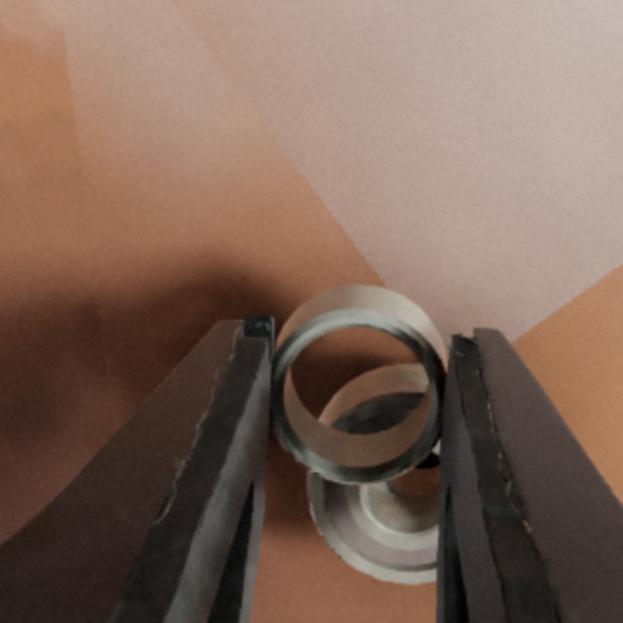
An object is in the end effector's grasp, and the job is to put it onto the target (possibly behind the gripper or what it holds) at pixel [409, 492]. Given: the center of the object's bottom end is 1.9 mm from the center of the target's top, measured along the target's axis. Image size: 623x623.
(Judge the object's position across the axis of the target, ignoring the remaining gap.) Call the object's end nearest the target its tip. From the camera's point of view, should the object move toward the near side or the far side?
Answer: Toward the far side.
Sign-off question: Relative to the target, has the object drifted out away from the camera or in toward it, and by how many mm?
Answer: In toward the camera, 14.8 mm
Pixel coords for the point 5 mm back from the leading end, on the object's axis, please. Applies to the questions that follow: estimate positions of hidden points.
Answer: (357, 390)
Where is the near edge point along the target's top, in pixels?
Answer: (409, 394)
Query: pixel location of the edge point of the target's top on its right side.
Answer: (513, 493)
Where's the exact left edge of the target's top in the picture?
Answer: (305, 491)
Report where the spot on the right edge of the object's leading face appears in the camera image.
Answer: (447, 367)
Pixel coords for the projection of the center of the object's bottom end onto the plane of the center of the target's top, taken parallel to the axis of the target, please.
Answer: (360, 357)
